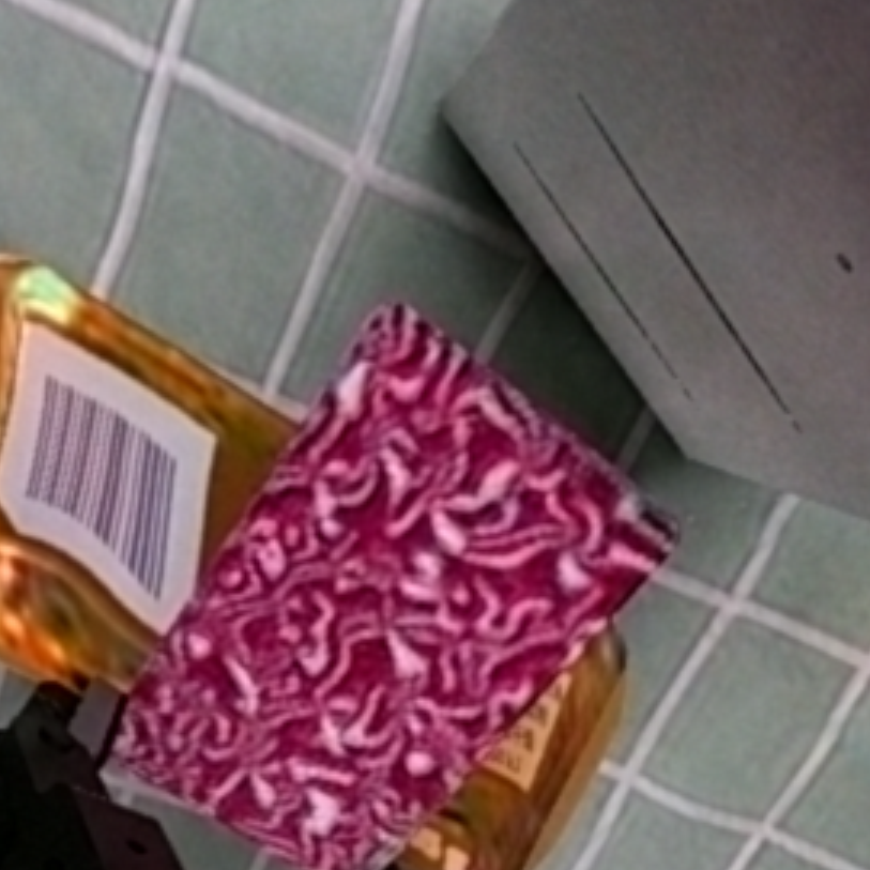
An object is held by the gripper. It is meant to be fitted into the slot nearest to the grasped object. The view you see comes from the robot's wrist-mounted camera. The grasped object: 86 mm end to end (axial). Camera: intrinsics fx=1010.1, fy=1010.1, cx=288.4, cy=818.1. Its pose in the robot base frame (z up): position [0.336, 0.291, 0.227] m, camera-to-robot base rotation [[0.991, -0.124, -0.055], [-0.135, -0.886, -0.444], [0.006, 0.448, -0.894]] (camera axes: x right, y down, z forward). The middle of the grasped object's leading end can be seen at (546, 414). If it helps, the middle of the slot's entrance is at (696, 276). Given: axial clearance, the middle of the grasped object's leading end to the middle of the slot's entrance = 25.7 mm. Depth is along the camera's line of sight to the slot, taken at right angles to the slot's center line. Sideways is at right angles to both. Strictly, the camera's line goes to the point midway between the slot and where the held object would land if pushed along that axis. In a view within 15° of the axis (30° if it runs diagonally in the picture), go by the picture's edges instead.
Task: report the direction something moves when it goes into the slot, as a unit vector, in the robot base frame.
[0.82, 0.57, 0.00]
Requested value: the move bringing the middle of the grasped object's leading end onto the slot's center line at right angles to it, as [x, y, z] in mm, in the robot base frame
[0.1, -0.1, -1.9]
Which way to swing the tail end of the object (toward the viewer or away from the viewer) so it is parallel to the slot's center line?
Toward
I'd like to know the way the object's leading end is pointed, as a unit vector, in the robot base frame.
[0.66, 0.74, 0.12]
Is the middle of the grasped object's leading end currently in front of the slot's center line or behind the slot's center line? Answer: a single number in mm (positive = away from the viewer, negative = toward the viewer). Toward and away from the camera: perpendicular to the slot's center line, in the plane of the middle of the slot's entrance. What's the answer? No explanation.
-1.9
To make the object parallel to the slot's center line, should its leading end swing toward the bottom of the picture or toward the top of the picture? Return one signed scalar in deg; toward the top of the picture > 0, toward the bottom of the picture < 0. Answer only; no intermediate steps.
-11
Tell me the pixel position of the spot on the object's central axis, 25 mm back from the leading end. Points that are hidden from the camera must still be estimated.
(437, 556)
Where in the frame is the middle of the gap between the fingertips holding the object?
(231, 826)
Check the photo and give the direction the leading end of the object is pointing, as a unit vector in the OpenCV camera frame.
[0.55, -0.69, -0.47]
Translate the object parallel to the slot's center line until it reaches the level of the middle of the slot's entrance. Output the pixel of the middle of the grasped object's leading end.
(701, 275)
